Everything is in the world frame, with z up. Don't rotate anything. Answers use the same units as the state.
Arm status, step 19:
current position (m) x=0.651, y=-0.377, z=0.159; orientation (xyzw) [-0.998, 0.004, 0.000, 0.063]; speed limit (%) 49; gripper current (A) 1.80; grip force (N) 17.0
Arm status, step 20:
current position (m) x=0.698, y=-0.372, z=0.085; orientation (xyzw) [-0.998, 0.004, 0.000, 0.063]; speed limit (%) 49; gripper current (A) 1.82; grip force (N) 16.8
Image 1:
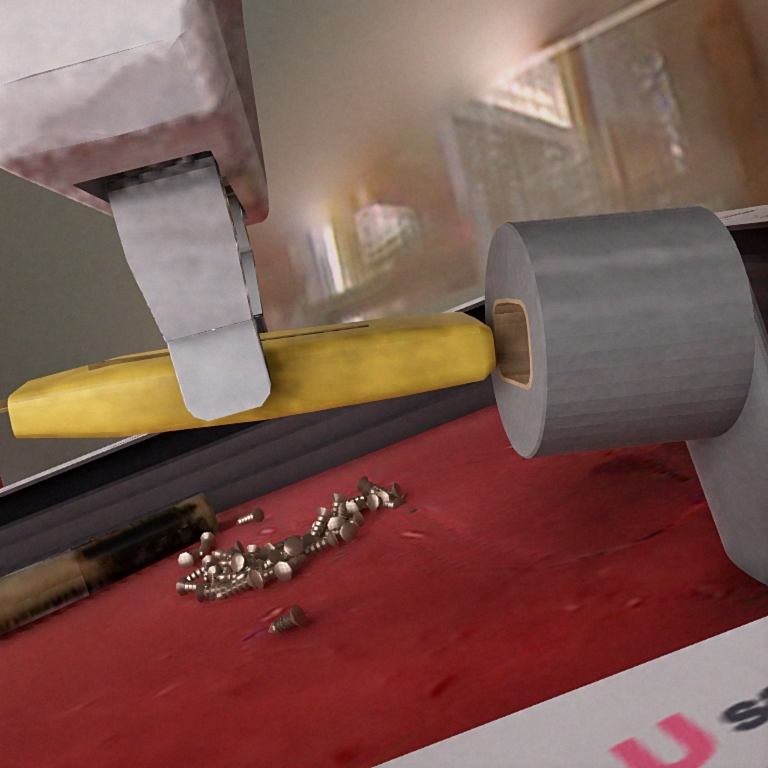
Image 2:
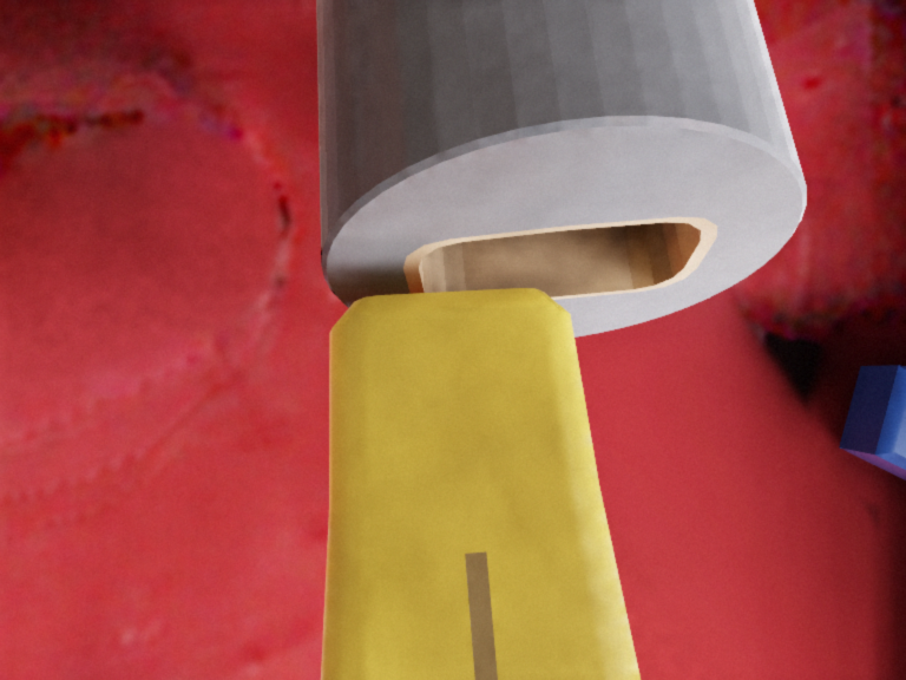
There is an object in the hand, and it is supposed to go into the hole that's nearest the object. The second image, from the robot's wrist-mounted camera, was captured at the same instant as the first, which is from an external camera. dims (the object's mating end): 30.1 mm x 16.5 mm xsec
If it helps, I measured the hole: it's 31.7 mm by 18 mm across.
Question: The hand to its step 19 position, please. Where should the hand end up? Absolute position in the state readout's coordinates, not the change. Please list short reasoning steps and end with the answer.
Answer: Now at x=0.698, y=-0.372, z=0.085
Move by x=-0.047, y=-0.005, z=0.074
x: 0.698 - 0.047 = 0.651
y: -0.372 - 0.005 = -0.377
z: 0.085 + 0.074 = 0.159
=> x=0.651, y=-0.377, z=0.159
